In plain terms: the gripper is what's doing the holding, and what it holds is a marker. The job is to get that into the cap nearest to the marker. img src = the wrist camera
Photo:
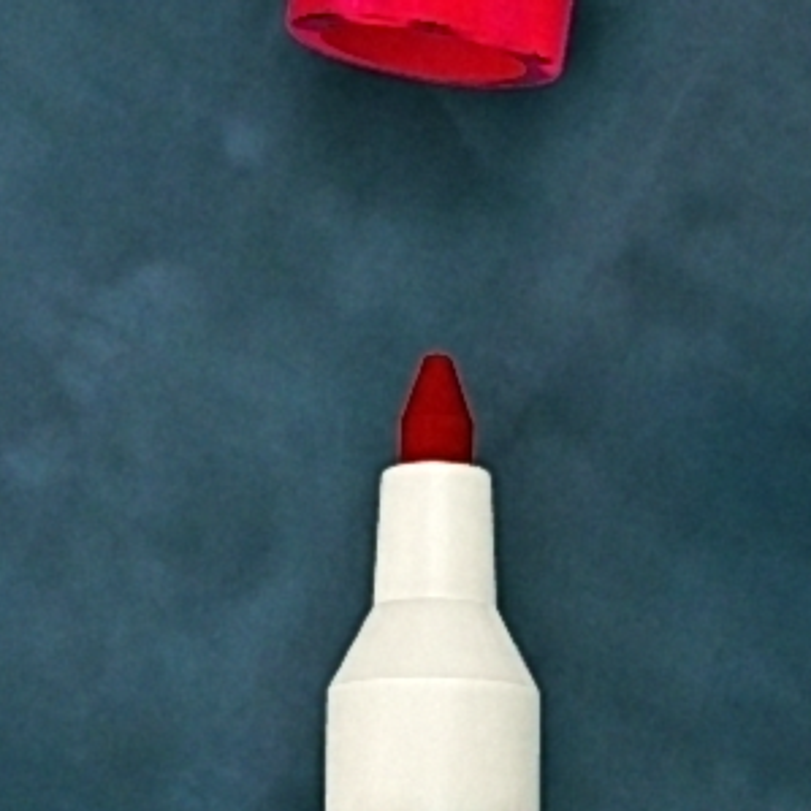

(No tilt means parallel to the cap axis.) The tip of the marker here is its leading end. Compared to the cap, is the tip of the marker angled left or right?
Left.
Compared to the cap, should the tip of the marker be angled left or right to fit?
Right.
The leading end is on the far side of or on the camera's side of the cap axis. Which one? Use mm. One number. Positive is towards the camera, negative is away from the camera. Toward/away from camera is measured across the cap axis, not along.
7
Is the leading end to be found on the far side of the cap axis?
no
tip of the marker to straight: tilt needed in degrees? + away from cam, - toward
-10°
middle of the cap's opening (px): (423, 52)
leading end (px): (437, 356)
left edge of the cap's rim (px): (318, 34)
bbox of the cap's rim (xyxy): [319, 23, 527, 80]
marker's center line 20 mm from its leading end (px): (433, 693)
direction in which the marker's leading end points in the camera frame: [0.01, -1.00, 0.07]
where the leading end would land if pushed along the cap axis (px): (487, 38)
